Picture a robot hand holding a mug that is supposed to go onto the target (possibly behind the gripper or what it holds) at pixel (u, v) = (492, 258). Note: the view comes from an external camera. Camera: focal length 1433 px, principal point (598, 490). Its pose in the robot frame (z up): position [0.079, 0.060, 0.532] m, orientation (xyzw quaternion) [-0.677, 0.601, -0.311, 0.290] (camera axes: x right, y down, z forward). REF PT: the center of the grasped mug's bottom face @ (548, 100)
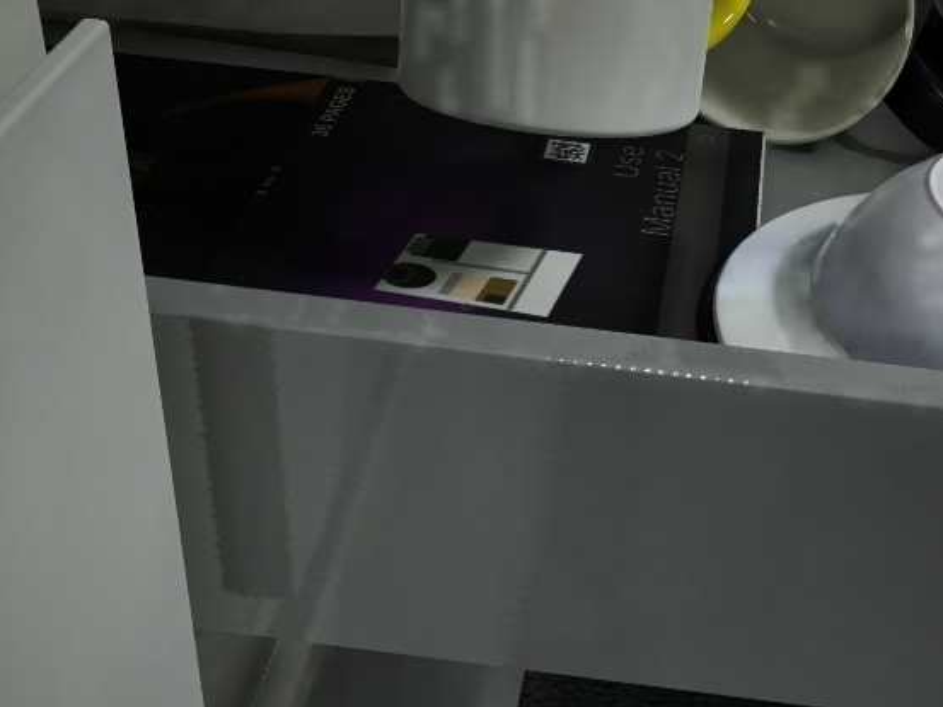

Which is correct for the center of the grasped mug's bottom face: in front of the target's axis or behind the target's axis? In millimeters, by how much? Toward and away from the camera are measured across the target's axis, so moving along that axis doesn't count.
Behind, 0.8 mm

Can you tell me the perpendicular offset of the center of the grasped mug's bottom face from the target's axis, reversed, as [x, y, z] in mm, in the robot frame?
[-2.3, 13.4, 0.0]

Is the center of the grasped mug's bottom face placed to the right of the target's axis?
Yes

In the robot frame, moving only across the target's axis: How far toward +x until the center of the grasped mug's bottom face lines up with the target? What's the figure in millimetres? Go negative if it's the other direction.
-2.3

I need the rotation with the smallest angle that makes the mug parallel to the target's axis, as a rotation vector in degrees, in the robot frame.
[-1, -12, 0]

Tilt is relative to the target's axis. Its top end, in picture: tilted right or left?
right

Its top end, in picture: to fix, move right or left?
left

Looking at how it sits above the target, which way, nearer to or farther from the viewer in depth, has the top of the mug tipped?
Away from the viewer

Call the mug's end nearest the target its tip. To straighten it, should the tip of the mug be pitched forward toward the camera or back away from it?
The tip should be pitched back away from the camera.

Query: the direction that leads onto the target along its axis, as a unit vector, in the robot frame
[0.00, 0.00, -1.00]
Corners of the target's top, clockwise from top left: (328, 78), (767, 131), (740, 531), (91, 444)
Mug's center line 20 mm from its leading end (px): (555, 22)
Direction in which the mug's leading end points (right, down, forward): [-0.11, 0.88, 0.46]
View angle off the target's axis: 59°
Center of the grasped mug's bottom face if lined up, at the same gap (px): (497, 98)
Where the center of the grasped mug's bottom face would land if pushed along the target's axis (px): (539, 259)
